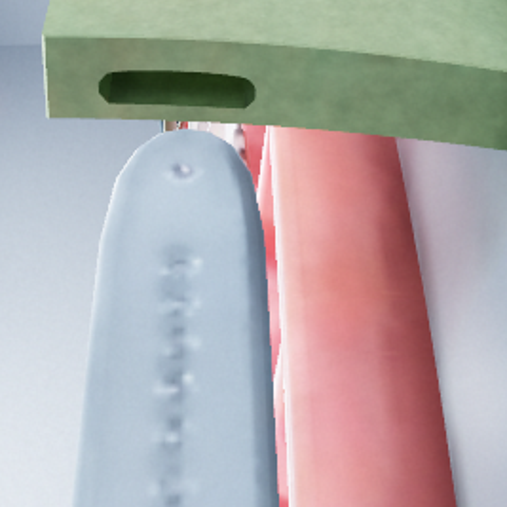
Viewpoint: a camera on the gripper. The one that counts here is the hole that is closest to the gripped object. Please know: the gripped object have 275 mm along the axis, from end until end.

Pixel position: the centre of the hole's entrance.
(177, 88)
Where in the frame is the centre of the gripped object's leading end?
(185, 135)
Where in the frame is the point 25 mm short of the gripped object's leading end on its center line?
(181, 243)
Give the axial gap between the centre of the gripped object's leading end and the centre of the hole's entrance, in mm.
18
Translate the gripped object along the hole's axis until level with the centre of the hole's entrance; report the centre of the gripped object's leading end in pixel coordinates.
(187, 68)
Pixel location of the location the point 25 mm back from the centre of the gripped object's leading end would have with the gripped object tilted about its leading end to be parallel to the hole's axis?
(182, 254)
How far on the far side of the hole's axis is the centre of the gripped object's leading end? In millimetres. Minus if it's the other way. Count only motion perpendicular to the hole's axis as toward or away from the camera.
-4
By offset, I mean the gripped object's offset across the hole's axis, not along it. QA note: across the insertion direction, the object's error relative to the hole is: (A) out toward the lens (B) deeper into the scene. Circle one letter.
A
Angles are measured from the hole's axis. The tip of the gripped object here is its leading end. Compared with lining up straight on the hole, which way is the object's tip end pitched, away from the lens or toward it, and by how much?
Away from the lens, 3.9°
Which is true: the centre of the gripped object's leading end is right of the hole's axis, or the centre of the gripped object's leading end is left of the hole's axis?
right
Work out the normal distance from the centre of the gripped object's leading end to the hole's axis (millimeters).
4
